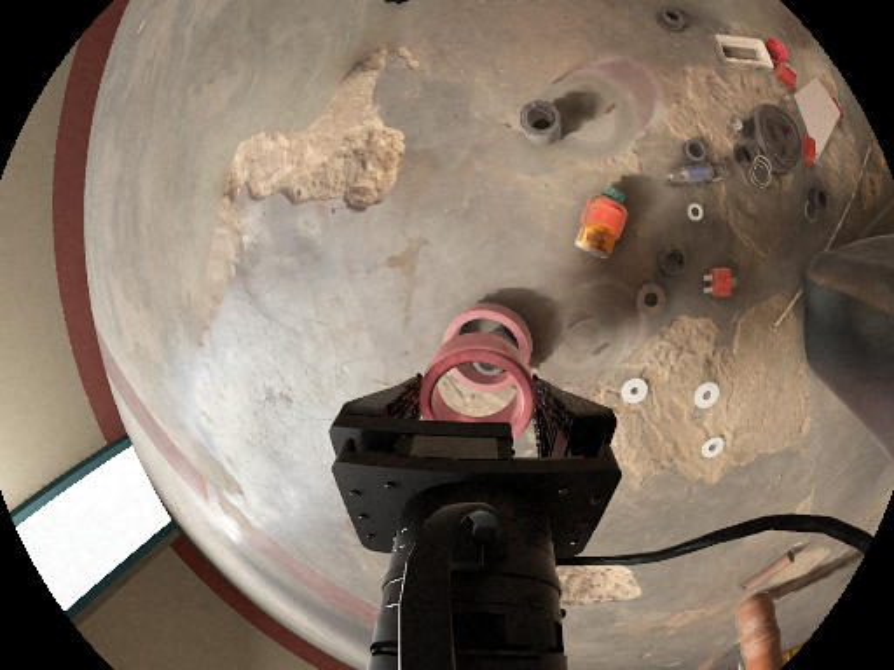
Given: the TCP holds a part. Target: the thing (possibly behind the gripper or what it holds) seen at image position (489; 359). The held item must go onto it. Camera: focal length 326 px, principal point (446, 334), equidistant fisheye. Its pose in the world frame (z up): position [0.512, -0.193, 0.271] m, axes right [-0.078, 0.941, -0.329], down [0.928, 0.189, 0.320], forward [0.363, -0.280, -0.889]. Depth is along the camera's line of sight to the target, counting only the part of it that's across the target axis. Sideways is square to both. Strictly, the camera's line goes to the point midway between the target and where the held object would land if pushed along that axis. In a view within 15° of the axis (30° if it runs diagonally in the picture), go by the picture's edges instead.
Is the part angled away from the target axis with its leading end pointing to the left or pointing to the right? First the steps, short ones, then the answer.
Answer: Leading end at (477, 382)
20 mm back along its center line: (477, 397)
If it were straight, that would be at (469, 396)
The difference has a component of 7.2 px to the right
At about 1.64 px/mm, that's 7.2 / 1.64 = 4.4 mm
Its rear end leans asin(4.4 / 20) = 13° that way, so its leading end points to the left
Answer: left
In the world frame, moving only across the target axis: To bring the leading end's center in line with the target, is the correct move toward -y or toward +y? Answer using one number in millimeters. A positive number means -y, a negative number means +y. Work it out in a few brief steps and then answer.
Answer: Move to the right ≈ -0.6 mm, along [0.32, 0.95, 0.00]
Move away from the viewer ≈ 0.0 mm, along [0.95, -0.32, 0.00]
y: -0.6 × 0.95 + 0.0 × -0.32 = -0.6 mm
Answer: 0.6
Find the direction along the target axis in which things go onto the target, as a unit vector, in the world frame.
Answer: [0.00, 0.00, -1.00]
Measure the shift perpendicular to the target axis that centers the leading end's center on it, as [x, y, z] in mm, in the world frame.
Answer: [-0.2, -0.6, 0.0]
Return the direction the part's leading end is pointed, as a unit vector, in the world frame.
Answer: [0.03, -0.24, -0.97]
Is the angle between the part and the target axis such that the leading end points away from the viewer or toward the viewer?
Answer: away
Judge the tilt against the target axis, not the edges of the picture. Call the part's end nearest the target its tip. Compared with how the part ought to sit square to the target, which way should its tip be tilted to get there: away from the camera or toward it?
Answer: Toward it
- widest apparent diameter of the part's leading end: 105 px
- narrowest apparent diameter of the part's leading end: 93 px
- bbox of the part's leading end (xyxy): [425, 331, 529, 425]
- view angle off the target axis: 26 deg
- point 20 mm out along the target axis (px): (483, 370)
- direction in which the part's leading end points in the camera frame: [0.09, -0.32, 0.94]
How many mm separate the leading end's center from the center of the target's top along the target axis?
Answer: Hard to tell from this far: about 24 to 50 mm. A closer look would settle it.
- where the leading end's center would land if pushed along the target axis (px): (489, 359)
